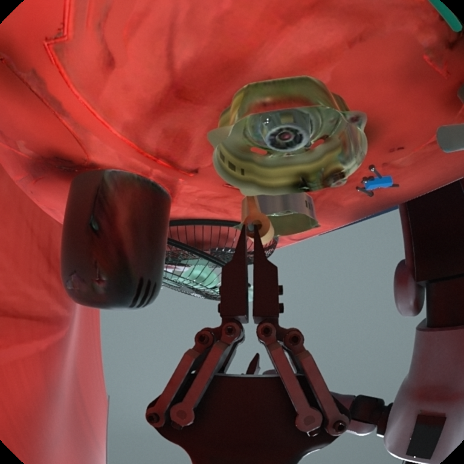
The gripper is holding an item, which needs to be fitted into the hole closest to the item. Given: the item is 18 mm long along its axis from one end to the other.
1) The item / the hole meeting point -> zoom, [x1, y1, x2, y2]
[190, 160, 290, 260]
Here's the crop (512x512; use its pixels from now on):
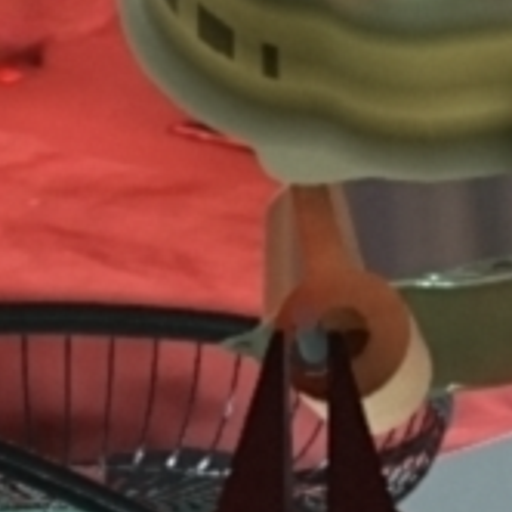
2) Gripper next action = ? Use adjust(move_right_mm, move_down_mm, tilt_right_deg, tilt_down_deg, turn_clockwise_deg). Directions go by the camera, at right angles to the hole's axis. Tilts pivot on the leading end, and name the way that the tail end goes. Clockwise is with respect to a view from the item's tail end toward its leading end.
adjust(2.6, -3.8, -10, -2, 0)
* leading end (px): (315, 354)
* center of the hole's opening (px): (340, 334)
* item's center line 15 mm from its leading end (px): (306, 323)
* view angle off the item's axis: 15°
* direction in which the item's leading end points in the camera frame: [0.15, 0.24, 0.96]
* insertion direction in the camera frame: [0.31, 0.25, 0.91]
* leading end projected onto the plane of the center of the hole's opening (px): (322, 363)
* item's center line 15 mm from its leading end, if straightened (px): (286, 321)
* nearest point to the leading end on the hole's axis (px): (333, 325)
